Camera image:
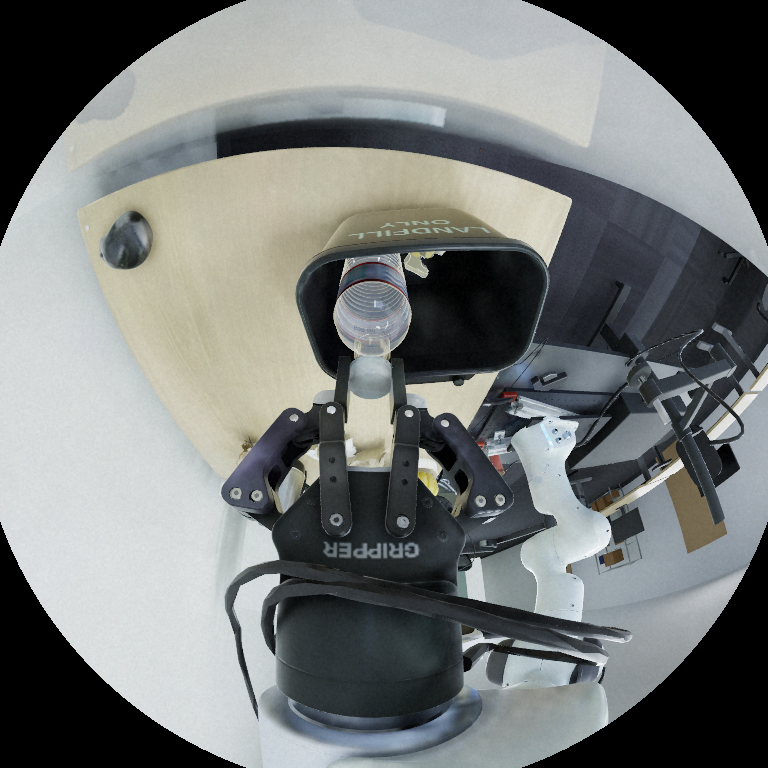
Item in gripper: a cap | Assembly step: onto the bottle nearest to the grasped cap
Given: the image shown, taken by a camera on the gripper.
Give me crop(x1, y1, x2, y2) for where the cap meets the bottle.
crop(310, 320, 410, 420)
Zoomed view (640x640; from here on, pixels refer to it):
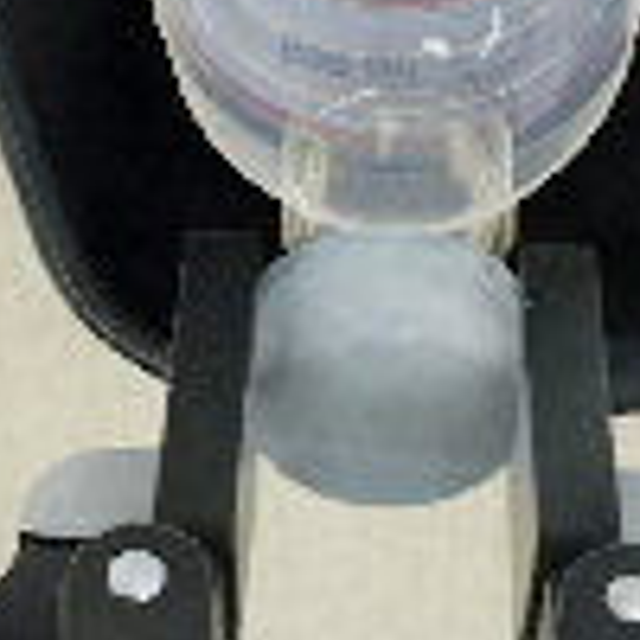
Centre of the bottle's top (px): (397, 230)
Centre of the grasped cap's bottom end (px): (389, 332)
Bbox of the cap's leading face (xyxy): [242, 224, 536, 427]
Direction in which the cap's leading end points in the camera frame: [-0.02, -0.75, 0.66]
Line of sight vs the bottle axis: 42.1°
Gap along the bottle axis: 19.3 mm
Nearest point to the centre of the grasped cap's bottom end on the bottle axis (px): (397, 359)
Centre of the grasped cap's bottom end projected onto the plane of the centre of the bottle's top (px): (390, 203)
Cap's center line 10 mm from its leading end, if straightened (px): (388, 407)
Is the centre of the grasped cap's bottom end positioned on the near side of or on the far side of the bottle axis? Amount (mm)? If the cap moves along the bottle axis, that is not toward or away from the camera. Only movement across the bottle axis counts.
Near side, 3.9 mm
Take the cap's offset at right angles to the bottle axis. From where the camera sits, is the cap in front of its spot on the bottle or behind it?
in front
